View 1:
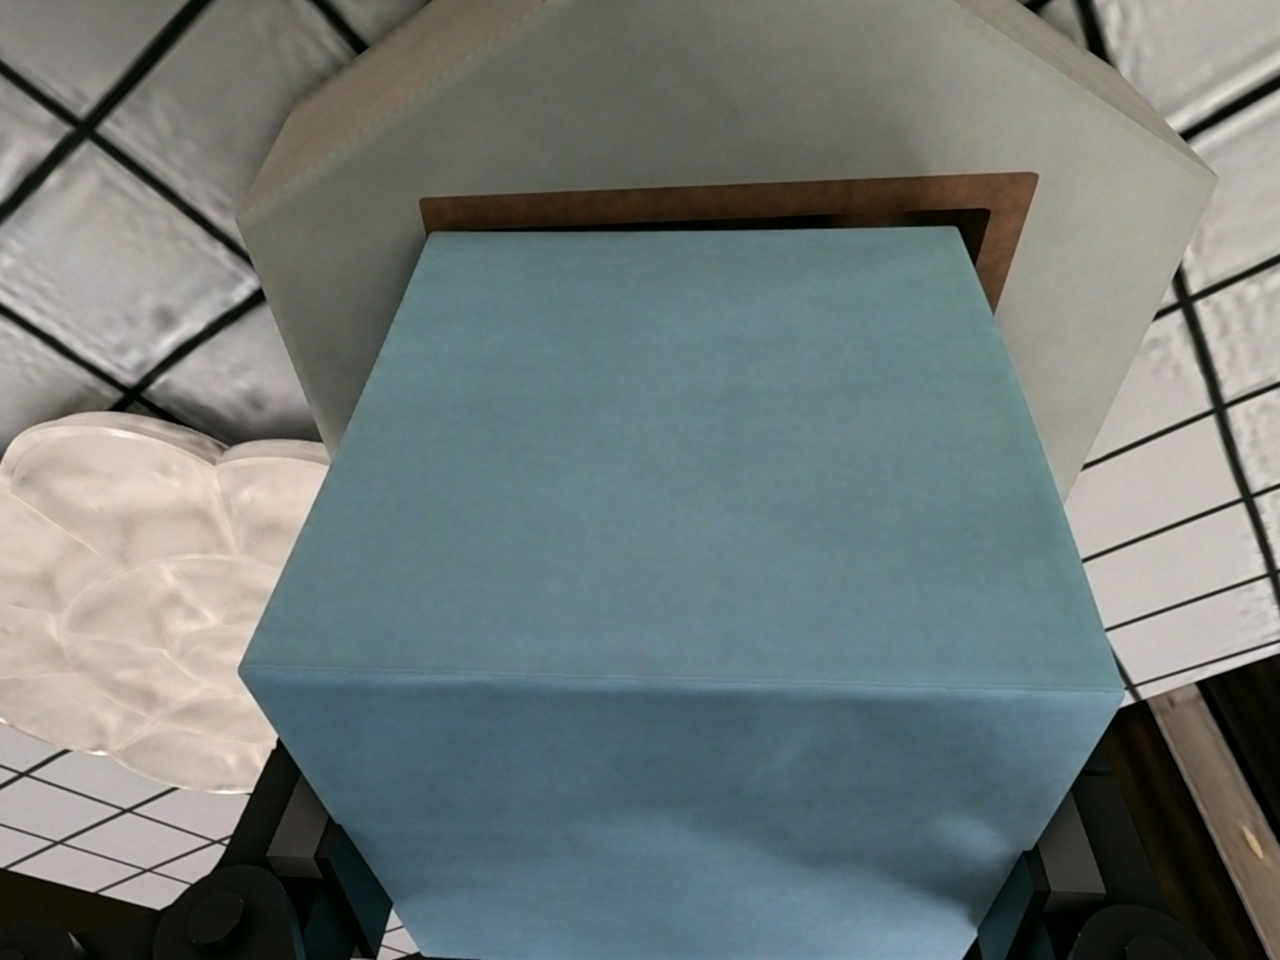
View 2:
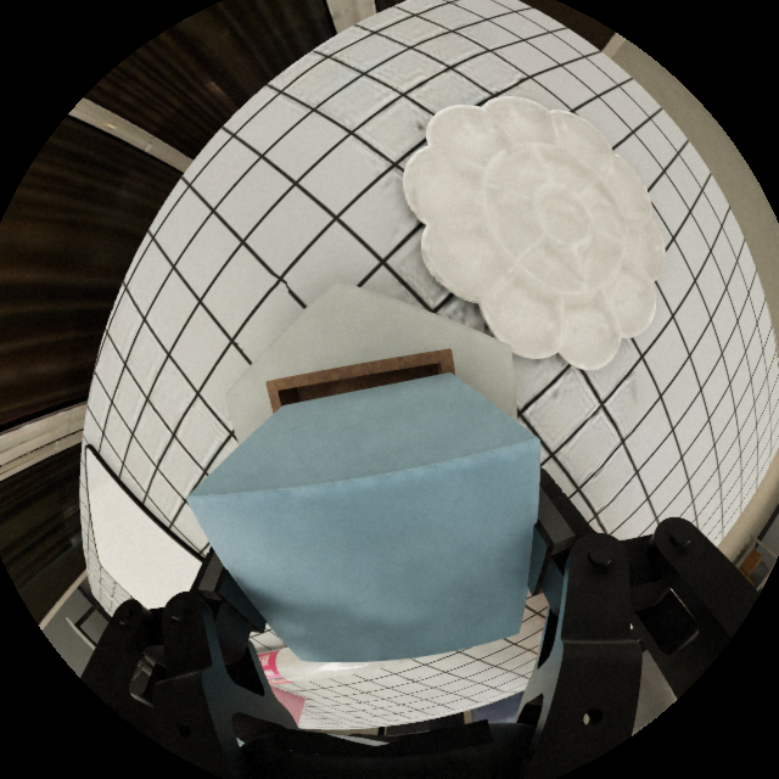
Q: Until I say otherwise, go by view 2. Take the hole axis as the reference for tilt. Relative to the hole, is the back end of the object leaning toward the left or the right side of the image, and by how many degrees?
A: Toward the right side, 6 degrees
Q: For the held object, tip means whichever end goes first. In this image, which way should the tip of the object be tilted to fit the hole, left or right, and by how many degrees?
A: Right, 6 degrees
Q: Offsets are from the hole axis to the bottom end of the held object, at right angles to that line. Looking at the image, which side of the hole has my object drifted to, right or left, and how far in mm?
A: Right, 6 mm
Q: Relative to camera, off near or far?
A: Far
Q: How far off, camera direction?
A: 1 mm too far from the camera.
